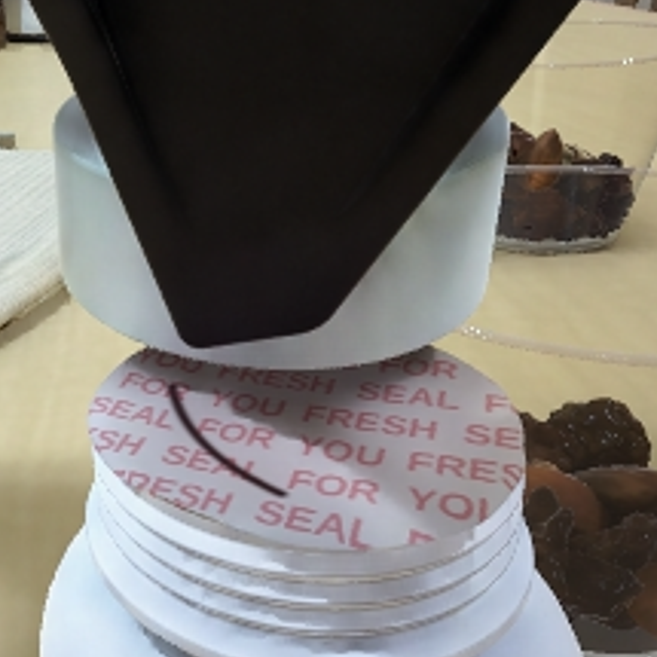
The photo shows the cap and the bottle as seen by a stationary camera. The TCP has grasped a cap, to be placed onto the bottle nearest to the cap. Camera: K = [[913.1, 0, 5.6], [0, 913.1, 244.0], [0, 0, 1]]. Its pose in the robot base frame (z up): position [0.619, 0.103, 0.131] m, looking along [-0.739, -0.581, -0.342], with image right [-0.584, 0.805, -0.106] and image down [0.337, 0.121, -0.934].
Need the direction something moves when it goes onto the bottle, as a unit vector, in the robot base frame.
[0.00, 0.00, -1.00]
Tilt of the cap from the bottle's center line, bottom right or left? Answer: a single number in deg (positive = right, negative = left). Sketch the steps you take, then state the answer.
Bottom at x=261, y=254
10 mm back along its center line: x=264, y=170
If it were straight, that would be at x=260, y=167
The difference has a component of 4.9 px right
At about 9.83 px/mm, that's 4.9 / 9.83 = 0.5 mm
Its top leans asin(0.5 / 10) = 3° that way, so its bottom points left
=> -3
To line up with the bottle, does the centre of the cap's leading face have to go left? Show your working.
Bottom at x=261, y=254, bottle at x=299, y=403
Gap along the axis ≈ 5.3 mm
Pushed straight on, it lands at x=261, y=299
Its miss has a component of 37.2 px left
Scale that way ≈ 10.39 px/mm
Offset = 37.2 / 10.39 = 3.6 mm
=> No
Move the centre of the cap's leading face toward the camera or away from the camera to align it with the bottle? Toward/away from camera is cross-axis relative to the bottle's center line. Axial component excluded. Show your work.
Bottom at x=261, y=254, bottle at x=299, y=403
Gap along the axis ≈ 5.3 mm
Pushed straight on, it lands at x=261, y=299
Its miss has a component of 102.0 px away from the camera
Scale that way ≈ 4.55 px/mm
Offset = 102.0 / 4.55 = 22.4 mm
=> Toward
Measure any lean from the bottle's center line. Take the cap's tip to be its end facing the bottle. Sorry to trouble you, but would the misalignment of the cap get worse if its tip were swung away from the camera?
Yes
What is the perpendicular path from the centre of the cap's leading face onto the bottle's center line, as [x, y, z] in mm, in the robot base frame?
[19.7, 11.2, 0.0]
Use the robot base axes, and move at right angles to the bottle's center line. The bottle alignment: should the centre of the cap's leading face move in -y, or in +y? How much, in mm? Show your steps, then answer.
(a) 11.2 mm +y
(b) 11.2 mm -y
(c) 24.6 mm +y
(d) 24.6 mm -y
Move right ≈ 3.6 mm, along [-0.35, 0.94, 0.00]
Move away from the camera ≈ -22.4 mm, along [-0.94, -0.35, 0.00]
y: 3.6 × 0.94 + -22.4 × -0.35 = 11.2 mm
=> a
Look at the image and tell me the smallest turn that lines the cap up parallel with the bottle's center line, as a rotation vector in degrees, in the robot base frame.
[5, -5, 0]
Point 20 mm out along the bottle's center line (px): x=300, y=188
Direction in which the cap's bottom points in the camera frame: [0.09, 0.89, 0.45]
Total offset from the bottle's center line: 22.7 mm
